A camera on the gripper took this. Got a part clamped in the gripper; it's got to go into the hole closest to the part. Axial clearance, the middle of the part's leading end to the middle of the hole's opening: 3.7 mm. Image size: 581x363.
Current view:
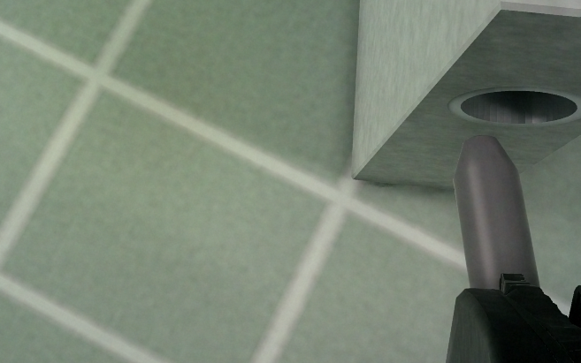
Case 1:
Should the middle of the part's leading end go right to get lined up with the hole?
yes
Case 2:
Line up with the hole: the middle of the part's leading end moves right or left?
right
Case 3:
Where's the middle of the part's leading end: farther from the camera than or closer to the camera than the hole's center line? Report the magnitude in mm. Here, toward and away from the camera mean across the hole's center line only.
farther, 2.2 mm
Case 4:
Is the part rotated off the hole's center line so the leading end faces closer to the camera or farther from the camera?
farther
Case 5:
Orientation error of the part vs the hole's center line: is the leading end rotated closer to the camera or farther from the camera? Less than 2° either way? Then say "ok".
farther
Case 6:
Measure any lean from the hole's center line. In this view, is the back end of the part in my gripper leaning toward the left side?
No
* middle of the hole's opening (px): x=517, y=107
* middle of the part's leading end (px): x=479, y=139
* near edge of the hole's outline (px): x=518, y=90
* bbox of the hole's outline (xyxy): [460, 90, 577, 123]
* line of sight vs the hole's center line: 72°
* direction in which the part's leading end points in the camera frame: [-0.01, -0.90, 0.43]
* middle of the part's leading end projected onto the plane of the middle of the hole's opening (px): x=479, y=112
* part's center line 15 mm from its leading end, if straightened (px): x=478, y=256
